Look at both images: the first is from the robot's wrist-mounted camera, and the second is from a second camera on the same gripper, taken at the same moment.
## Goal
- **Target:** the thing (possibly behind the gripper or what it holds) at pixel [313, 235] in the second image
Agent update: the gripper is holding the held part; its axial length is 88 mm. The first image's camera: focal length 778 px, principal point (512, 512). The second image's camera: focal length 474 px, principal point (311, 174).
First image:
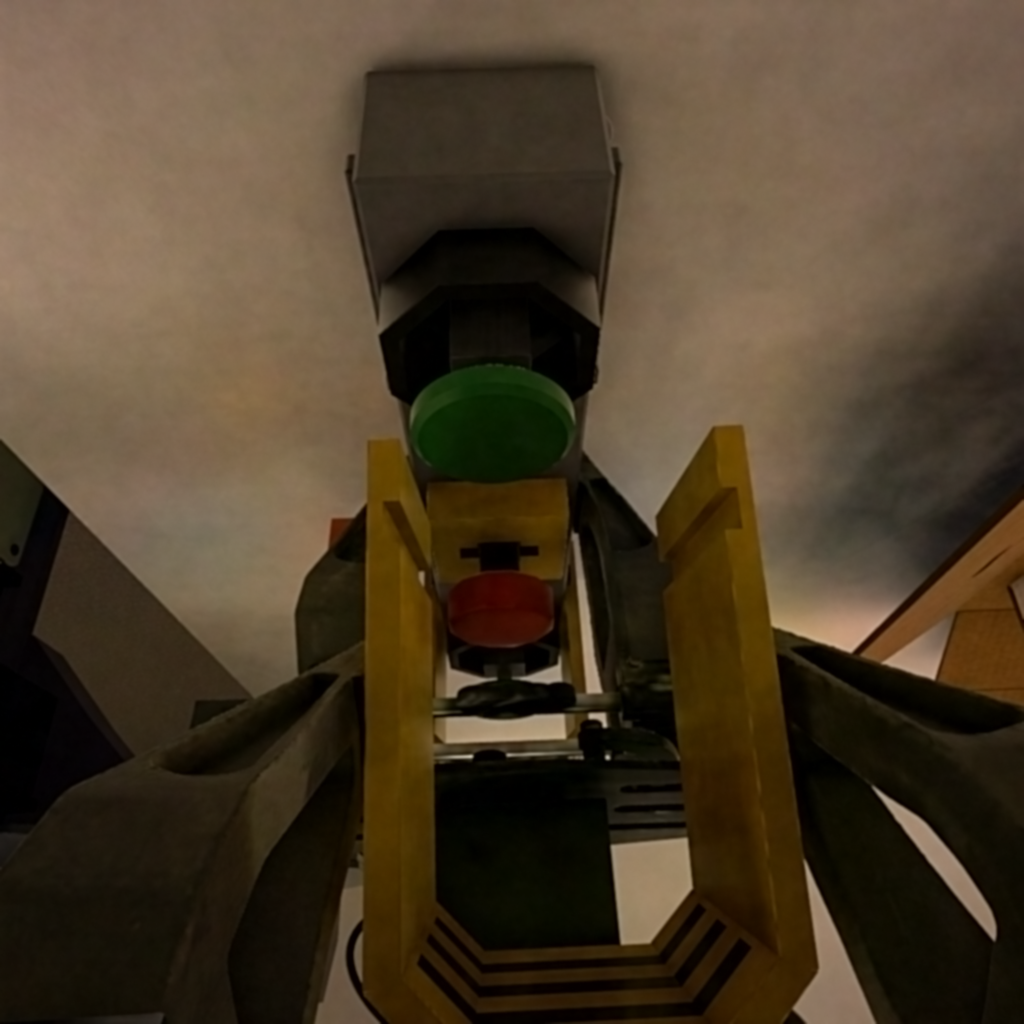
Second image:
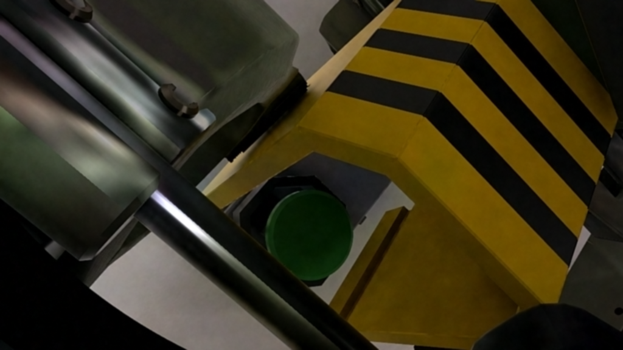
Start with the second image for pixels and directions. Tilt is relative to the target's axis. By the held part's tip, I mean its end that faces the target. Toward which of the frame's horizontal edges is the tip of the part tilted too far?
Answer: Toward the bottom edge

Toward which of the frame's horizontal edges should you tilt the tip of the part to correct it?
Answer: Toward the top edge

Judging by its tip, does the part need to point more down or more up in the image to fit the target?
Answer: up

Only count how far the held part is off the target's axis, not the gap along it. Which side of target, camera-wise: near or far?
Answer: Near.

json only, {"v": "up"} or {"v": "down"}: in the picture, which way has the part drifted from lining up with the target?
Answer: {"v": "up"}

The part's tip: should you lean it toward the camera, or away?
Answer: away
